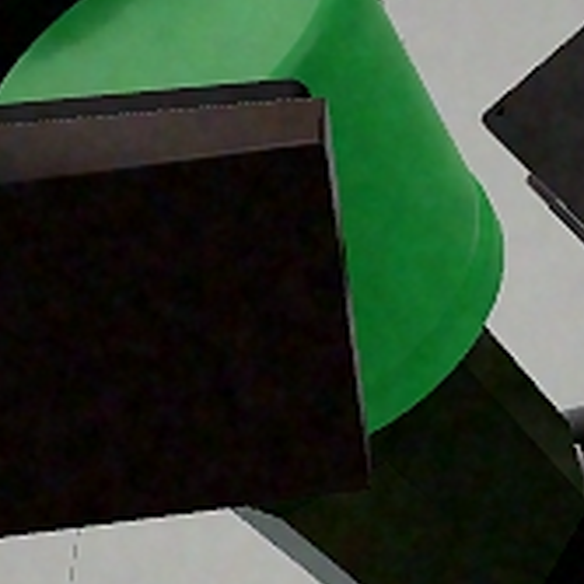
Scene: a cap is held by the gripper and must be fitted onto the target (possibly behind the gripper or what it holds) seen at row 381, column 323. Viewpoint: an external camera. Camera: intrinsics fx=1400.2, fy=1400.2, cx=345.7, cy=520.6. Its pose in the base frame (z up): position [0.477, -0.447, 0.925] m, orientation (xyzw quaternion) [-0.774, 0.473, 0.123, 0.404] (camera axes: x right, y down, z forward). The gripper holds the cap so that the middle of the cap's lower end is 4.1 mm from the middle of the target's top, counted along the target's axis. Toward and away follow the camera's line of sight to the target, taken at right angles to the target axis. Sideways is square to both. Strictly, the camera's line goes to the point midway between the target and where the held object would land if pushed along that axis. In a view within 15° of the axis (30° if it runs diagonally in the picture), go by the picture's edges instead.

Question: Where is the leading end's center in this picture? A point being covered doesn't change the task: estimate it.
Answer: (321, 311)
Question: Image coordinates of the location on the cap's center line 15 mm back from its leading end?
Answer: (226, 165)
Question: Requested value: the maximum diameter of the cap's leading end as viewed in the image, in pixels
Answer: 396
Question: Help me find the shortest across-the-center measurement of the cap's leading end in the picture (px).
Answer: 240
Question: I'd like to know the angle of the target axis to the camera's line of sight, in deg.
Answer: 55
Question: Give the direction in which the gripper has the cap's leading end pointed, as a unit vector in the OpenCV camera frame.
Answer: [0.42, 0.57, 0.70]
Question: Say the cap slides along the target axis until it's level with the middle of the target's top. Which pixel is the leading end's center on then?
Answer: (351, 342)
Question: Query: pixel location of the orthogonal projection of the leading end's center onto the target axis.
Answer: (292, 351)
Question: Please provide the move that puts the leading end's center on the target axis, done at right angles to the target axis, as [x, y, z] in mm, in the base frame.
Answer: [-3.8, 0.3, 0.0]
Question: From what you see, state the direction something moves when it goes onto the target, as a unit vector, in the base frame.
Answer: [0.00, 0.00, -1.00]
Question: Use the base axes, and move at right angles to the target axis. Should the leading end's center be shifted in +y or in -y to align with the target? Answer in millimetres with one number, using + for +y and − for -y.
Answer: 0.3
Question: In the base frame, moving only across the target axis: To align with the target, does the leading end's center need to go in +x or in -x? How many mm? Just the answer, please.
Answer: 3.8 mm -x
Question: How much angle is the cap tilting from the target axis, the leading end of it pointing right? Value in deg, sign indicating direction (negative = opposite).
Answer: -9
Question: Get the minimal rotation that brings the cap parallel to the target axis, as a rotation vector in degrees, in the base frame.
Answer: [-7, -7, 0]
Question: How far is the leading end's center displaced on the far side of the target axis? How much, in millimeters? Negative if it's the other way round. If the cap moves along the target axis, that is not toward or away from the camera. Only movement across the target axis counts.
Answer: 1.0
